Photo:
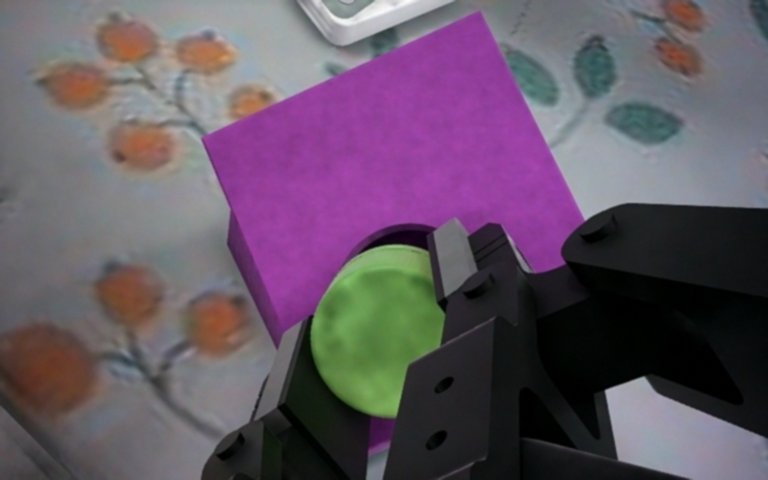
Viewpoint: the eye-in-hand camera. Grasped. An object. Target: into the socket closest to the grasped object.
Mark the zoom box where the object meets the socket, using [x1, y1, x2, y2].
[170, 160, 490, 480]
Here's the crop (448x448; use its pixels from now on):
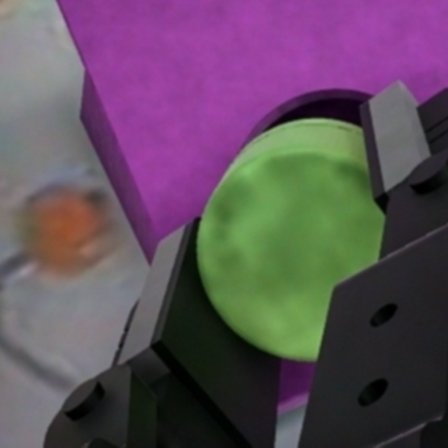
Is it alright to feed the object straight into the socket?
No. Tilt the object's tail end 2° right and 19° up in the image, pivoting on its leading end. Shift the object 2 mm right and 5 mm up in the image. Then guide it straight in.
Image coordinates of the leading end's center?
(319, 220)
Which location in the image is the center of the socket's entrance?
(335, 194)
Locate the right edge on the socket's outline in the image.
(443, 194)
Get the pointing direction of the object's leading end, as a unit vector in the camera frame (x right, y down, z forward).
[0.11, -0.19, 0.98]
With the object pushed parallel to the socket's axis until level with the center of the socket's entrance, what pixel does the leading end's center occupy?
(324, 223)
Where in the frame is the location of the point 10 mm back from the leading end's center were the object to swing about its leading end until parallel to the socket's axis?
(315, 218)
